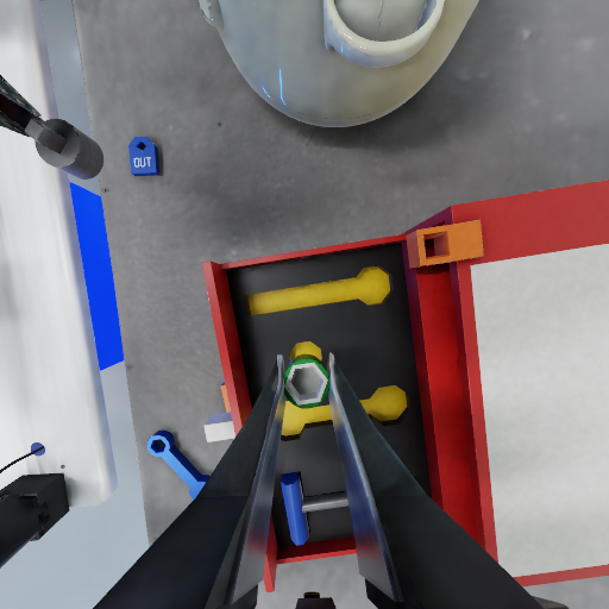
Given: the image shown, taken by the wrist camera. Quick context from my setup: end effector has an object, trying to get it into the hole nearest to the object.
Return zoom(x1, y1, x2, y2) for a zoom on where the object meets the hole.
zoom(230, 300, 350, 420)
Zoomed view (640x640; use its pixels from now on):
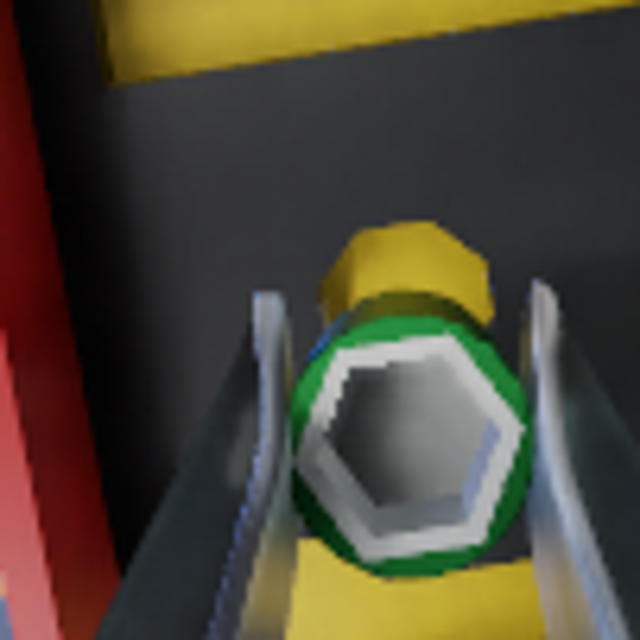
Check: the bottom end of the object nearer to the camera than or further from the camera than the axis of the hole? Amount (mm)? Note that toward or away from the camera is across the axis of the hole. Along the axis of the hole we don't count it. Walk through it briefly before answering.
Leading end at [407, 392], hole at [406, 308]
Gap along the axis ≈ 37.6 mm
Pushed straight in, it lands at [406, 282]
Its miss has a component of 25.5 px nearer to the camera
Scale that way ≈ 6.85 px/mm
Offset = 25.5 / 6.85 = 3.7 mm
Answer: Nearer, 3.7 mm
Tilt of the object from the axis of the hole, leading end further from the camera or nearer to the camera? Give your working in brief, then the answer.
If it were straight, the object would be seen about 23° from end-on
It's seen about 10° from end-on
Its back end leans 23 - 10 = 13° nearer to the camera, so its leading end points further from the camera
Answer: Further
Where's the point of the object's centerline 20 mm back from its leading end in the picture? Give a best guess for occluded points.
[408, 435]
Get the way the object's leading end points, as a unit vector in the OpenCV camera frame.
[0.00, 0.14, 0.99]
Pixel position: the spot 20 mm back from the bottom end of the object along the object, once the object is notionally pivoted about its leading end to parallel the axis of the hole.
[408, 485]
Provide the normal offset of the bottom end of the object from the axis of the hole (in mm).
3.7 mm
